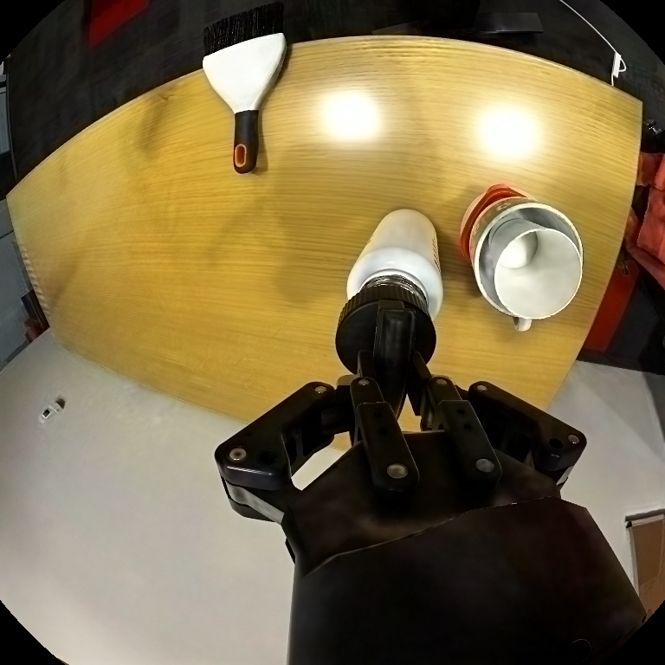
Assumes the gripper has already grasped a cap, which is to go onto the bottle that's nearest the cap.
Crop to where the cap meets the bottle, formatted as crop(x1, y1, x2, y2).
crop(320, 240, 520, 440)
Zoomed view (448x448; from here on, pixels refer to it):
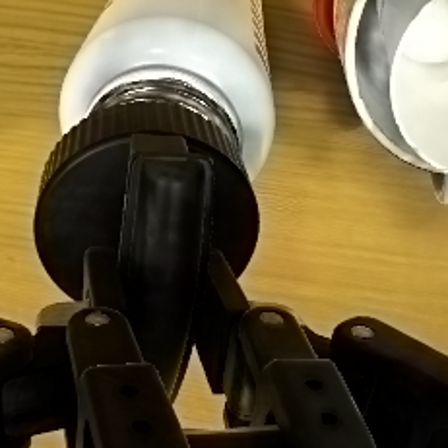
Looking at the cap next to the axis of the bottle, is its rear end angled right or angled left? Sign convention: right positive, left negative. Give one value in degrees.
10
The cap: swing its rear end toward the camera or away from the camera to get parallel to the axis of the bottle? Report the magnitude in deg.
away, 4°
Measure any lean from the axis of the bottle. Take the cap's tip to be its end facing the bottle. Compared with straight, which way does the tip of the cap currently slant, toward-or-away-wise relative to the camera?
Away from the camera
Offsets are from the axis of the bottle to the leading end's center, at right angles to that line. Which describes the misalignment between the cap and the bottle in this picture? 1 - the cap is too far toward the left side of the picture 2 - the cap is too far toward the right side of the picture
1
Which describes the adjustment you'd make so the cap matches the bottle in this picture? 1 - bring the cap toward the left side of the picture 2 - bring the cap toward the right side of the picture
2
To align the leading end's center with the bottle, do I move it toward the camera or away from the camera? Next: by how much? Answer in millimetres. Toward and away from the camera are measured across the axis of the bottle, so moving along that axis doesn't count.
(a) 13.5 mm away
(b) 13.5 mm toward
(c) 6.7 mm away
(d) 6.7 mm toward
c
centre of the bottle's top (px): (155, 169)
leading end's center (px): (143, 196)
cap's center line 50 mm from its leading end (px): (152, 296)
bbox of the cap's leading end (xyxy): [40, 100, 246, 278]
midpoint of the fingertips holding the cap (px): (149, 281)
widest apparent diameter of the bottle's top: 160 px
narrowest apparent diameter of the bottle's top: 135 px
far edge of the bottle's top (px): (139, 232)
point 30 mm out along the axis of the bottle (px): (143, 216)
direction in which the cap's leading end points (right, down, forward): [0.10, -0.54, 0.84]
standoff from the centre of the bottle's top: 28.7 mm
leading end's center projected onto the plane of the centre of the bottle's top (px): (155, 153)
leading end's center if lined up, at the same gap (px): (144, 214)
